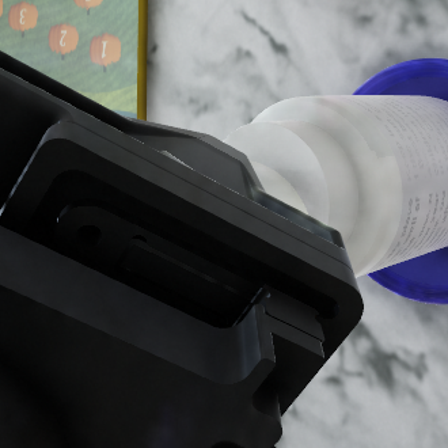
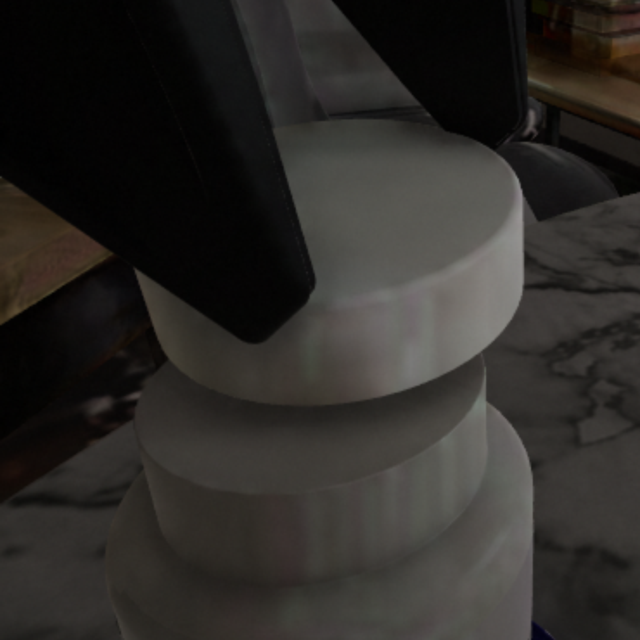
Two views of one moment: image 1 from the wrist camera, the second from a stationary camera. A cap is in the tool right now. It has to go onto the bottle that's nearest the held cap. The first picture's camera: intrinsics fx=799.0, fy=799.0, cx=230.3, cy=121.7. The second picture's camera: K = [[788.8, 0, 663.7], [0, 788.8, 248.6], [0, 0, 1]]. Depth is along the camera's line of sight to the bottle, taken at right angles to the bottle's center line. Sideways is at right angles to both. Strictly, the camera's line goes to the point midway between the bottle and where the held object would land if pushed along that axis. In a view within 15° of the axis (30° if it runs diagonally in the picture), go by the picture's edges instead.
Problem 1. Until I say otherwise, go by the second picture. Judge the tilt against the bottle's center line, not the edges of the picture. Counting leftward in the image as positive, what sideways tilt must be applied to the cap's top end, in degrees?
-3°

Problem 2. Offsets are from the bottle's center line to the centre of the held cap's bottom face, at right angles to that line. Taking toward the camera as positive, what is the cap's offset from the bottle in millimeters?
-13 mm

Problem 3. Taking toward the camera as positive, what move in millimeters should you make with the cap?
13 mm

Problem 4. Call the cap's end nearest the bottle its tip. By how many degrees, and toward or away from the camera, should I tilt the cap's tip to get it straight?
6 degrees, toward the camera.

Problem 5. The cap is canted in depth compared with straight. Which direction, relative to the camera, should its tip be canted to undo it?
Toward the camera

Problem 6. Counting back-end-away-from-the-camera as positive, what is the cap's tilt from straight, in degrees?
-6 degrees

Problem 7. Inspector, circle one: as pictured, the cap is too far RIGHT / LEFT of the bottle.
Right

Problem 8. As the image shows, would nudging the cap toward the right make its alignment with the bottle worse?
Yes
